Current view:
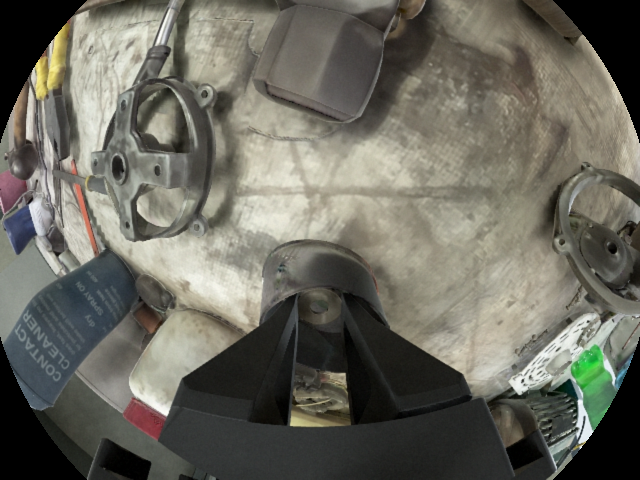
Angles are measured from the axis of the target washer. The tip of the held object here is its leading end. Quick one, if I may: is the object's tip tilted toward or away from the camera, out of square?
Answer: Away

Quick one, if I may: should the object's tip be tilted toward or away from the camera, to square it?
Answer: Toward

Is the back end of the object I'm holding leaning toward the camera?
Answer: Yes.

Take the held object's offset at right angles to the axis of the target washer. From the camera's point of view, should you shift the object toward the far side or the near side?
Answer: The far side

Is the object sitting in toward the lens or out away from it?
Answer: in

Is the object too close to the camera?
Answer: Yes.

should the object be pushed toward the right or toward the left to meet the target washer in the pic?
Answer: toward the right

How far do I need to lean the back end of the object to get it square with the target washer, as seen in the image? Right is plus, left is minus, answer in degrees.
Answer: -9°
